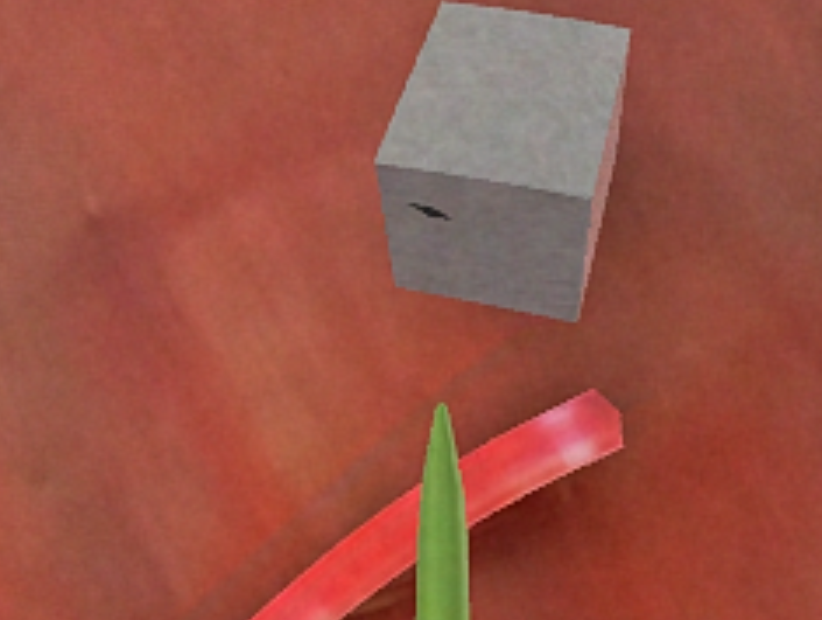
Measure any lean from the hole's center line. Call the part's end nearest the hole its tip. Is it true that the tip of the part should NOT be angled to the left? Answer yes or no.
yes

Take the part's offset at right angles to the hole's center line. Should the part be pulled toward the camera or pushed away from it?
pulled

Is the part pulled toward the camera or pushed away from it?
pushed

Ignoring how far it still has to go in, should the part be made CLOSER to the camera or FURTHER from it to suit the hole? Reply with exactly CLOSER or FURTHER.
CLOSER

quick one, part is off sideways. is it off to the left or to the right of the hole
to the right

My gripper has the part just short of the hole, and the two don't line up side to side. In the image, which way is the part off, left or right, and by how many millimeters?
Right, 9 mm
